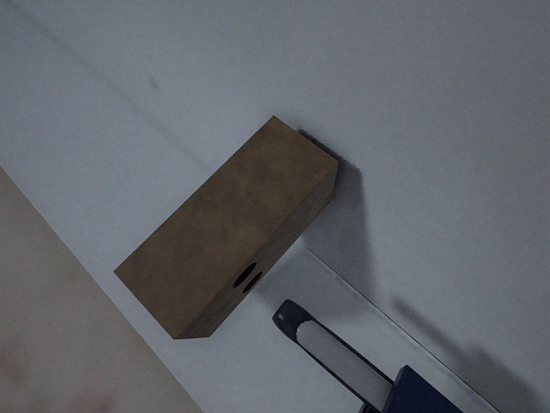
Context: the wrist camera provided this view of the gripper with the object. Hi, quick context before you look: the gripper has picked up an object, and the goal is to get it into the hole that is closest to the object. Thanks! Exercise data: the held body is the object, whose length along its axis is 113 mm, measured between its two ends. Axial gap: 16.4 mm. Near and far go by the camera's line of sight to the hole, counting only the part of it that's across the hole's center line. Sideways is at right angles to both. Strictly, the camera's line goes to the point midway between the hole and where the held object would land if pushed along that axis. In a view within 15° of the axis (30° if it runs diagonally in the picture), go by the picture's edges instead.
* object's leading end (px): (279, 308)
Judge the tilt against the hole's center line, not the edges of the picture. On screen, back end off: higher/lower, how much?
Higher, 3.3°
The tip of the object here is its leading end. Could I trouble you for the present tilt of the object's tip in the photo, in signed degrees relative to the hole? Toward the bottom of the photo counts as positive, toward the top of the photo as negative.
+3.3°
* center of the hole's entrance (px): (244, 275)
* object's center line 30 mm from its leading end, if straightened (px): (350, 375)
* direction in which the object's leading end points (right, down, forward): [-0.78, -0.58, 0.25]
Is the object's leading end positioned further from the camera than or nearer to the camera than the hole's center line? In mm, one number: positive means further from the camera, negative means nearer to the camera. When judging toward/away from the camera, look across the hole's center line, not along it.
0.4
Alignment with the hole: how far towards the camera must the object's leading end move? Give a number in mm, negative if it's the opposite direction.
0.4
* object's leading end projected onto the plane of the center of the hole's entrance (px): (244, 275)
